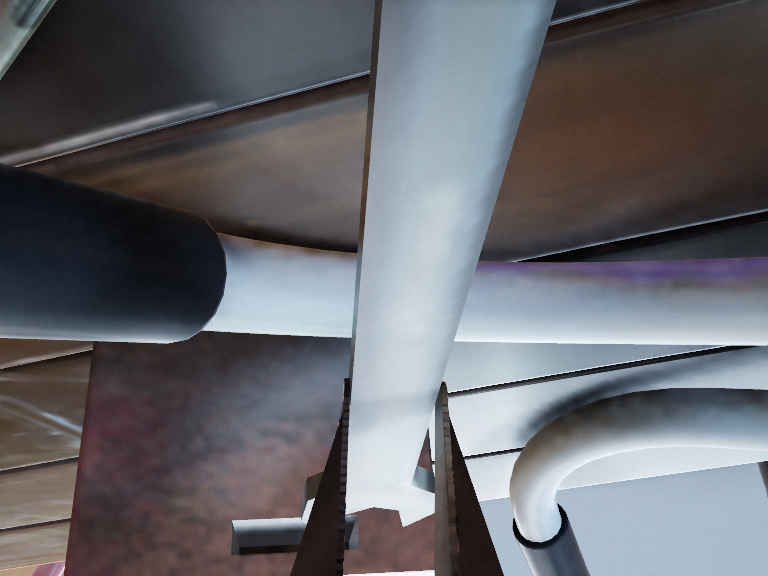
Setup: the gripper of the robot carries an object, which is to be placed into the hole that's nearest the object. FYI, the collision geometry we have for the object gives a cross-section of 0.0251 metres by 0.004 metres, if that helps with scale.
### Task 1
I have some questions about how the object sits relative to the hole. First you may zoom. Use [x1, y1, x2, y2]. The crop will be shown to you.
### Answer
[110, 126, 560, 576]
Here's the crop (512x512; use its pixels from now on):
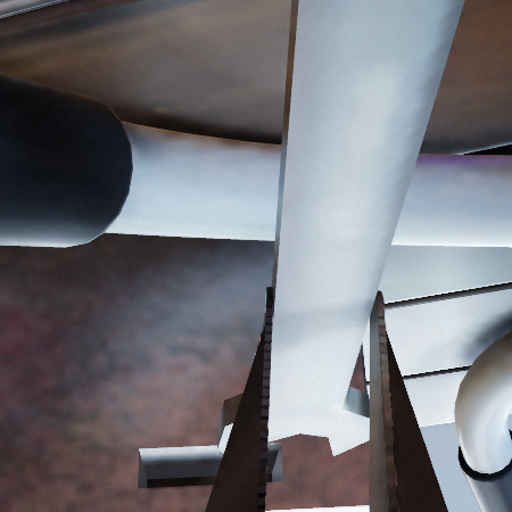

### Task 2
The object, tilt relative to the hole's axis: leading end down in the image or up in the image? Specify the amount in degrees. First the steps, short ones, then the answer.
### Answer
Leading end at [292, 447]
50 mm back along its center line: [318, 325]
If it were straight, that would be at [328, 347]
The difference has a component of 21.8 px up in the image
At about 7.88 px/mm, that's 21.8 / 7.88 = 2.8 mm
Its tail end leans asin(2.8 / 50) = 3° that way, so its leading end points down in the image
=> down, 3 degrees

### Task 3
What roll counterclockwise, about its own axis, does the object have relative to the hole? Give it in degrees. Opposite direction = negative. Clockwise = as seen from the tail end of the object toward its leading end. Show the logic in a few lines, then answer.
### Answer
Across its leading end, its midline runs from [248, 449] to [336, 444]
Matched to the hole, that would run from [248, 449] to [336, 445]
So it's rolled about 0°
=> 0

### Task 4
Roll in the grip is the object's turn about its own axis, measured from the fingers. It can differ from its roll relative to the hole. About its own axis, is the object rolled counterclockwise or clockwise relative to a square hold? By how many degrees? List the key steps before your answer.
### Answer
Across its leading end, its midline runs from [248, 449] to [336, 444]
Square in the fingers, that would run from [248, 445] to [336, 449]
So it's rolled about 5° counterclockwise
=> counterclockwise, 5 degrees

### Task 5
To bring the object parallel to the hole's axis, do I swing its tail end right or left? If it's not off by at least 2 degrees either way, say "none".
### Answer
none

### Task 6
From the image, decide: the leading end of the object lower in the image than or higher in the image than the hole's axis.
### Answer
lower

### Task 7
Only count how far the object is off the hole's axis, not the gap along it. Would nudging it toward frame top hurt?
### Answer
No
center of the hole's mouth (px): [211, 465]
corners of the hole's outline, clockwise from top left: [138, 448], [281, 442], [283, 481], [137, 488]
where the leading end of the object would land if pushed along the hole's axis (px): [278, 486]
